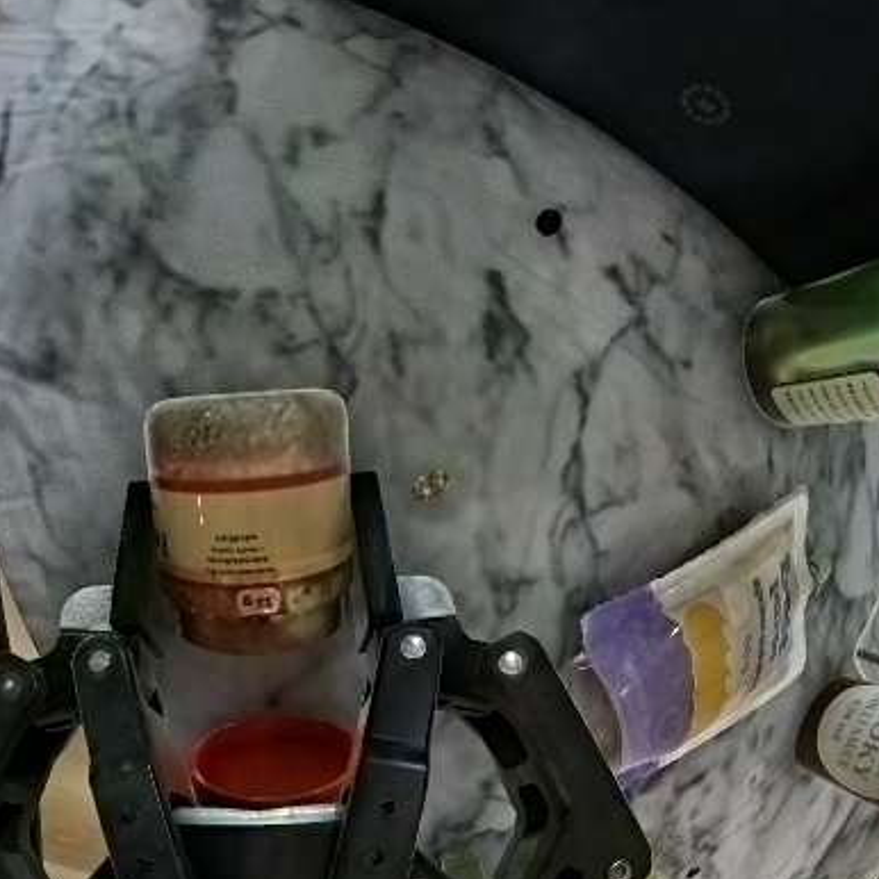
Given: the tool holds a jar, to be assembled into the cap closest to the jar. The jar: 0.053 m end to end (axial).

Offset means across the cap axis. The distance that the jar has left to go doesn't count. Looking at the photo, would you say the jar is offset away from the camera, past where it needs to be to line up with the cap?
Yes

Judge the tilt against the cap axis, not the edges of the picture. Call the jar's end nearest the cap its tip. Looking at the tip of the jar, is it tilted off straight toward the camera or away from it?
Away

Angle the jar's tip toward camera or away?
toward

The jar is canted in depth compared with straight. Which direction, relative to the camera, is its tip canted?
Away from the camera
